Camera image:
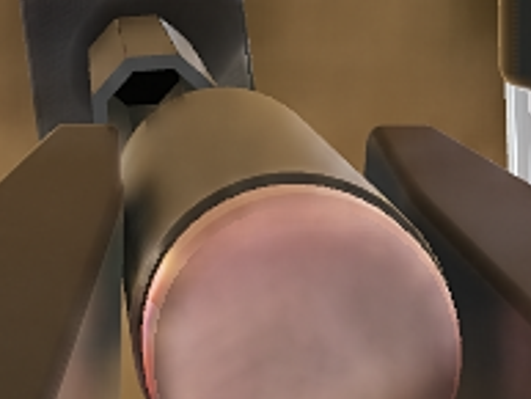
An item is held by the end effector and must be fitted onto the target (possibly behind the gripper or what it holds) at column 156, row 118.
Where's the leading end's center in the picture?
[223, 198]
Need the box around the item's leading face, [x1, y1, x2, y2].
[112, 87, 335, 310]
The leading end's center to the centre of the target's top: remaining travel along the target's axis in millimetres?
Can't tell exactly from nearly end-on: roughly 23 to 39 mm. A side view would help.
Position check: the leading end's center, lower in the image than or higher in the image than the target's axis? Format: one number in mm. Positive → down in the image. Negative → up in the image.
1
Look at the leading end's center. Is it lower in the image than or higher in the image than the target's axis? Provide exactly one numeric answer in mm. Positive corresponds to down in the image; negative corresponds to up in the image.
1
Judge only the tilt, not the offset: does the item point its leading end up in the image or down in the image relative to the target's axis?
down
